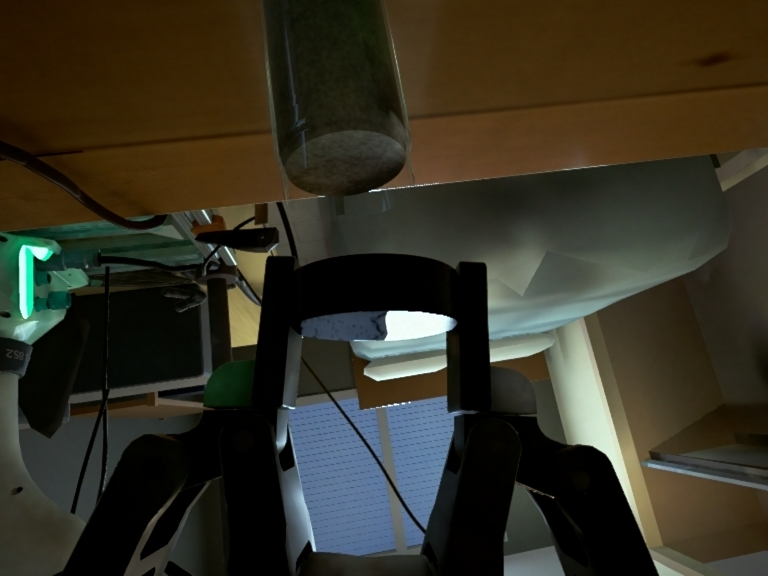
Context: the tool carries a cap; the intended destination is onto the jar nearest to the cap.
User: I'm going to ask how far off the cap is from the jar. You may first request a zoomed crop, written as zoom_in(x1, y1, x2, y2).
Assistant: zoom_in(180, 50, 600, 470)
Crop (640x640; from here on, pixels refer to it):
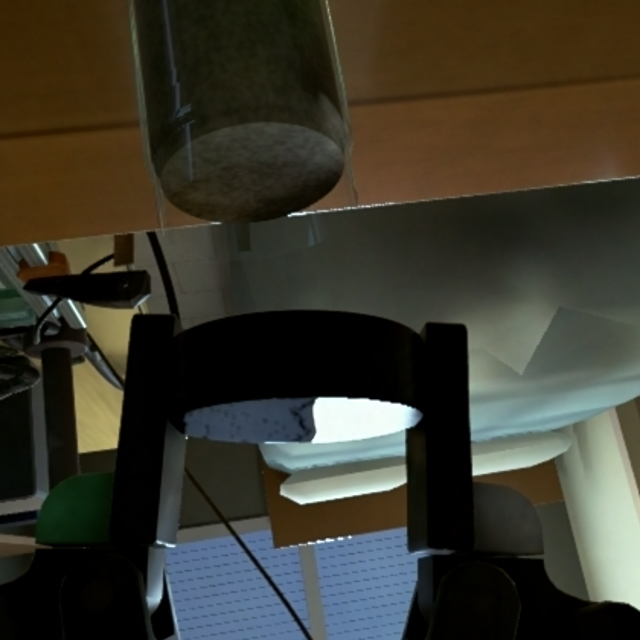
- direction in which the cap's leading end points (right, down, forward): [-0.03, -0.96, 0.26]
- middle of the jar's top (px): [253, 179]
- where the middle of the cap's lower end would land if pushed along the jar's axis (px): [265, 159]
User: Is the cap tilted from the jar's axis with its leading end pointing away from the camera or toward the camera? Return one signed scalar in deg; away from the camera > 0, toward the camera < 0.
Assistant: 0
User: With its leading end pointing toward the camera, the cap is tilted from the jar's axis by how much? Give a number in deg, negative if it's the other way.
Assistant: 0
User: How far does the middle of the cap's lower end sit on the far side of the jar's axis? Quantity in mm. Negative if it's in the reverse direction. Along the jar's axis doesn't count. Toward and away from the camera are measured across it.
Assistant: -6.5
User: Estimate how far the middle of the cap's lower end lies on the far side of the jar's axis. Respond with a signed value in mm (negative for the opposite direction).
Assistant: -6.5
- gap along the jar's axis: 38.7 mm
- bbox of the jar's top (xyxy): [160, 122, 344, 223]
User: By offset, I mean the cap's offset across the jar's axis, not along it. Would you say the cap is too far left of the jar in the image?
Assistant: No
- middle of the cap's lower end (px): [295, 351]
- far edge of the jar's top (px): [261, 222]
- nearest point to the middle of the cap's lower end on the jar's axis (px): [281, 363]
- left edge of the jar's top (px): [161, 192]
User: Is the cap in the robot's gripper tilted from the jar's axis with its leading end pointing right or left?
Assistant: right
